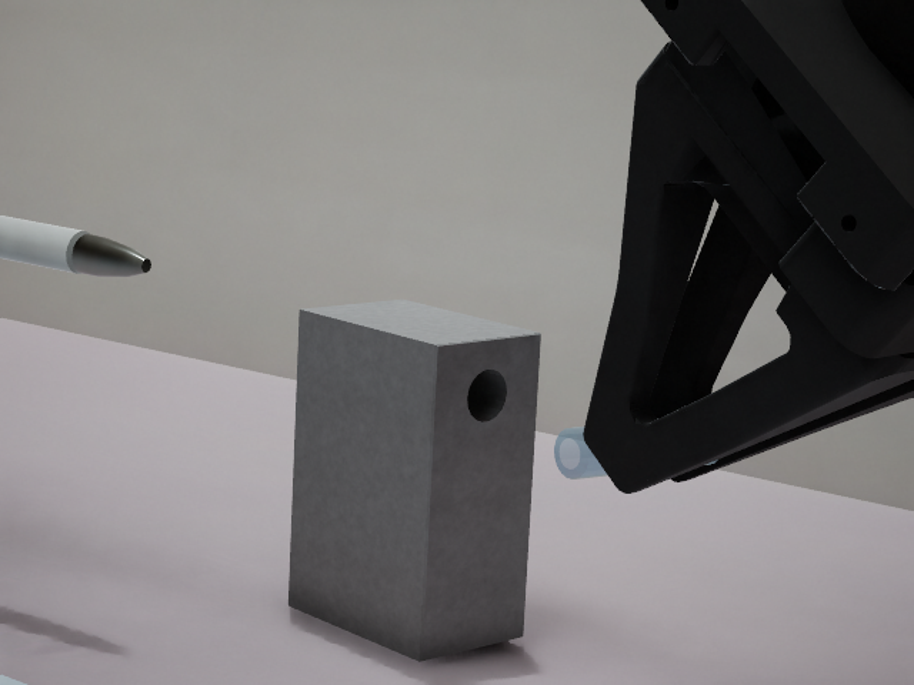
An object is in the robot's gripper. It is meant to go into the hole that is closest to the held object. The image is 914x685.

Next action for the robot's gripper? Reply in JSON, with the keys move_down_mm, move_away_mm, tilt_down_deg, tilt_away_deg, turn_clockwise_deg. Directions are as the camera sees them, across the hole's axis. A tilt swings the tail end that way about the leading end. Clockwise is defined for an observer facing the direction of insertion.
{"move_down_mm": -6.4, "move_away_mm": -2.0, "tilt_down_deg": 17, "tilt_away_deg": 1, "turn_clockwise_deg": 0}
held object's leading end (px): (569, 453)
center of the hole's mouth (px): (487, 395)
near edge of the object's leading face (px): (552, 448)
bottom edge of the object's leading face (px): (568, 479)

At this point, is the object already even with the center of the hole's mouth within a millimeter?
no
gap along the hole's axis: 23.9 mm
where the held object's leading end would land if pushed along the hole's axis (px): (485, 428)
